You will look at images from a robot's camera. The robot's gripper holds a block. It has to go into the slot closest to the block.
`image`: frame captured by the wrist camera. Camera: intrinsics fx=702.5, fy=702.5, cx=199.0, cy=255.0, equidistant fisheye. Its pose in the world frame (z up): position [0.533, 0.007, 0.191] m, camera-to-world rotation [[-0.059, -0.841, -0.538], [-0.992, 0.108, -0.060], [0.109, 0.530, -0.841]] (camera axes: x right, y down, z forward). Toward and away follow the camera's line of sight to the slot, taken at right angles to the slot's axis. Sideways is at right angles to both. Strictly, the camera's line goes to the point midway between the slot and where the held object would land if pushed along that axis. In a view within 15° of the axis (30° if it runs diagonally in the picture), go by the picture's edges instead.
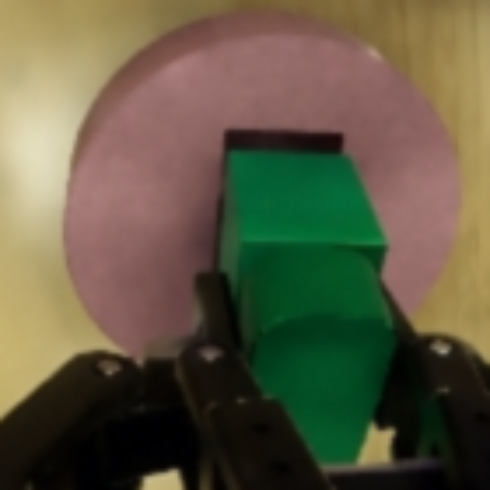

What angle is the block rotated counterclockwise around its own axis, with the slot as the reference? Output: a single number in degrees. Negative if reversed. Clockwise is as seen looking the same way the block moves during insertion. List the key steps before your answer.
Across its leading end, its midline runs from [220, 253] to [332, 255]
Matched to the slot, that would run from [220, 252] to [332, 256]
So it's rolled about 2° counterclockwise
=> 2
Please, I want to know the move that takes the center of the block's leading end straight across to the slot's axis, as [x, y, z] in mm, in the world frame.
[1.9, 0.3, 0.0]
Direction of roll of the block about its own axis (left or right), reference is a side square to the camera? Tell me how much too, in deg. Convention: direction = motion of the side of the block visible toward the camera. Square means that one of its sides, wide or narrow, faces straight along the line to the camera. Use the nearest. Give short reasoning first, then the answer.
Across its leading end, its midline runs from [220, 253] to [332, 255]
Square to the camera, that would run from [221, 265] to [333, 243]
So it's rolled about 15° right
=> Right, 15°
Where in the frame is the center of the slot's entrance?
[271, 237]
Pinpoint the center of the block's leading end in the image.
[277, 254]
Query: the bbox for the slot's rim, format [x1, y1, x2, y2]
[206, 128, 344, 329]
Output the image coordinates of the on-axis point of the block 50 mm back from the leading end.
[304, 392]
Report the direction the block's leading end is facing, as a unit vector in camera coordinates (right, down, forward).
[-0.03, -0.60, 0.80]
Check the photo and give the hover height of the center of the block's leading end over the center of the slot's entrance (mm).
5.8 mm
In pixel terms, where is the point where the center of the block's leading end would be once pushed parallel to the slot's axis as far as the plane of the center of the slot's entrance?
[273, 243]
